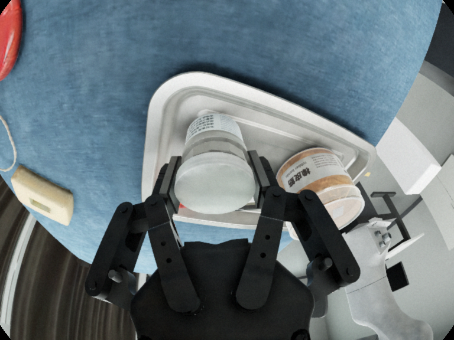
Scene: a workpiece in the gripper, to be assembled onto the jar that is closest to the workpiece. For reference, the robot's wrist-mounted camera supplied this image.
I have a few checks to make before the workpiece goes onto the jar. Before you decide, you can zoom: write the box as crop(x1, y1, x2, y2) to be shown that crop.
crop(170, 120, 310, 260)
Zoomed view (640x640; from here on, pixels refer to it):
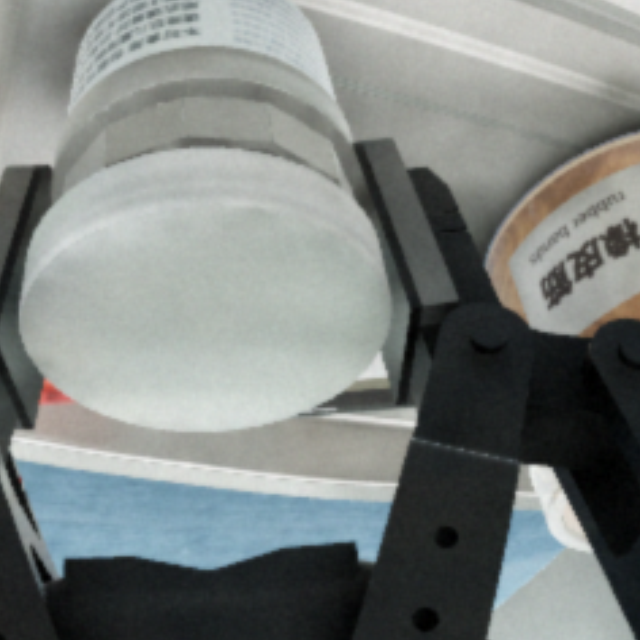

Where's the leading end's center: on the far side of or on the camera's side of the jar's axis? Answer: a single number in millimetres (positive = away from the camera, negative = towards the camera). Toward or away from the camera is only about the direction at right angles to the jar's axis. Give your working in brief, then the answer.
Leading end at (204, 280), jar at (209, 253)
Gap along the axis ≈ 5.4 mm
Pushed straight on, it lands at (202, 253)
Its miss has a component of 0.1 px away from the camera
Scale that way ≈ 4.47 px/mm
Offset = 0.1 / 4.47 = 0.0 mm
So: 0.0

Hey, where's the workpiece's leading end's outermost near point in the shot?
(196, 145)

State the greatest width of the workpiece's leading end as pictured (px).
354 px

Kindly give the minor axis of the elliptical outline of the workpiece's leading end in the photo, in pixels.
233 px

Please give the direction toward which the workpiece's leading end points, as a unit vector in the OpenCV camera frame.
[-0.07, -0.72, 0.69]

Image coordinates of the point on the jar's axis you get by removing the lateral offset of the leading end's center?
(210, 280)
